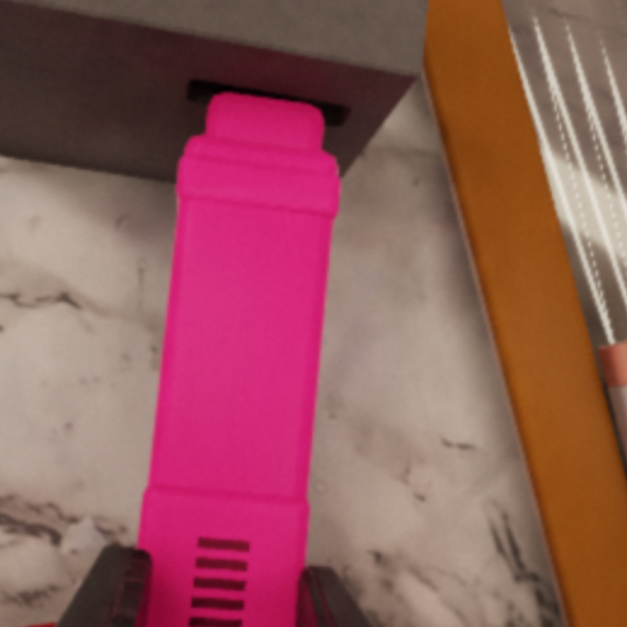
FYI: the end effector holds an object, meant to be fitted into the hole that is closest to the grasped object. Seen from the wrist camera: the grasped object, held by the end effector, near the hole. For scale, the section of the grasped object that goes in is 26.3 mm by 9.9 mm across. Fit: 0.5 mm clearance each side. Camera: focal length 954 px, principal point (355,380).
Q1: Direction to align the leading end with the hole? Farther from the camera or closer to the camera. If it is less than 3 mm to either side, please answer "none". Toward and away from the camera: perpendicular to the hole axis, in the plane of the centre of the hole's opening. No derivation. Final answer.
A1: none
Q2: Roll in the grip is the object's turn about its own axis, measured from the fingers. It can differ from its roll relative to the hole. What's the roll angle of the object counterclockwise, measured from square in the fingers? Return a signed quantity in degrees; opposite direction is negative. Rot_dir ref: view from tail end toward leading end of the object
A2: +1.4
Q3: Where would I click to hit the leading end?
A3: (267,100)
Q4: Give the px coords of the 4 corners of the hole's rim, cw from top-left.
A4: (188,77), (353,107), (340,128), (185,101)
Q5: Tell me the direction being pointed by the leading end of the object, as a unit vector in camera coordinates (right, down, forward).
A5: [0.09, -0.99, 0.10]
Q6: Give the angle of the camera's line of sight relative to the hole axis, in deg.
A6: 69.8 deg
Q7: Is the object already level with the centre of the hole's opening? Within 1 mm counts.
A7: Yes
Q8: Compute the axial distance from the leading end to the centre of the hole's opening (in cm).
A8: 0.01 cm
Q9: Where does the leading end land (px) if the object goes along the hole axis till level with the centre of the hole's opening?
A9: (267,100)
